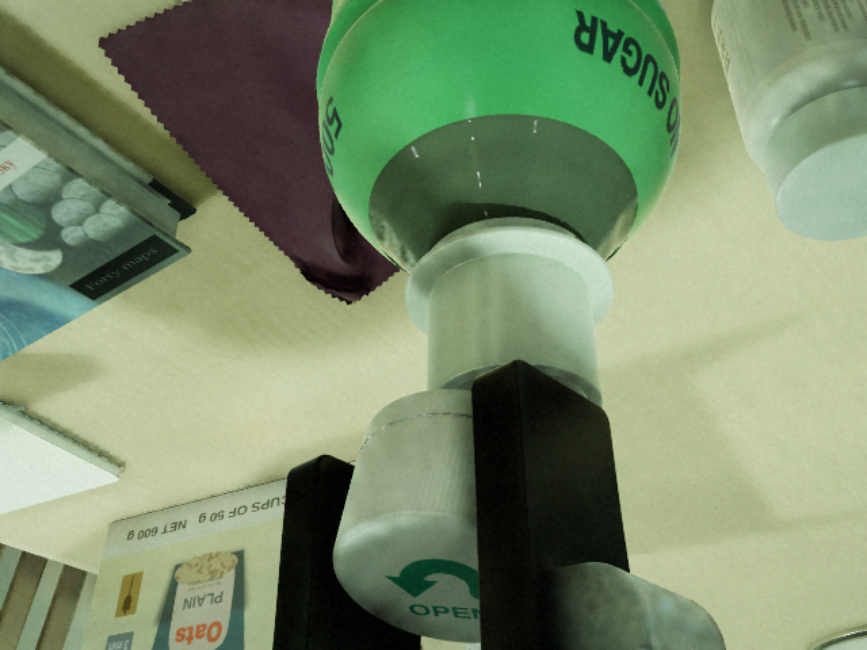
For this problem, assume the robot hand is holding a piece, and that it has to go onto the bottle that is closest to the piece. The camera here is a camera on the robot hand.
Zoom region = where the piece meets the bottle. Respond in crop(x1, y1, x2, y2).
crop(230, 180, 700, 650)
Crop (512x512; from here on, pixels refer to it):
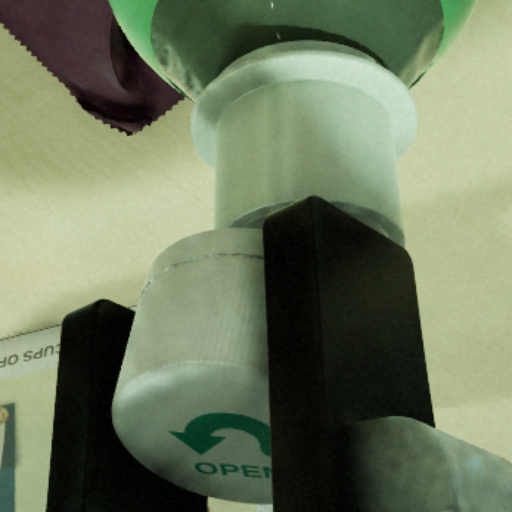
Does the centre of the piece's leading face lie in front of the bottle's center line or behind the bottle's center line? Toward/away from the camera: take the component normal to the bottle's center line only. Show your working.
Leading end at [257, 306], bottle at [309, 252]
Gap along the axis ≈ 5.1 mm
Pushed straight on, it lands at [257, 272]
Its miss has a component of 18.9 px away from the viewer
Scale that way ≈ 3.68 px/mm
Offset = 18.9 / 3.68 = 5.1 mm
=> behind
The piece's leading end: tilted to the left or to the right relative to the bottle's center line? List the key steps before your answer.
Leading end at [257, 306]
20 mm back along its center line: [231, 437]
If it were straight, that would be at [259, 455]
The difference has a component of 26.6 px to the left
At about 8.32 px/mm, that's 26.6 / 8.32 = 3.2 mm
Its rear end leans asin(3.2 / 20) = 9° that way, so its leading end points to the right
=> right
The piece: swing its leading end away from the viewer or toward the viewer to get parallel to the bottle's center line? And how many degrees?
toward, 12°
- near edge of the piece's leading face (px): [256, 227]
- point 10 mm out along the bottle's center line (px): [312, 321]
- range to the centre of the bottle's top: 13.0 cm
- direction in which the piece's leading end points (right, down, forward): [0.18, -0.67, 0.72]
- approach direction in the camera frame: [0.01, -0.81, 0.58]
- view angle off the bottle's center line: 60°
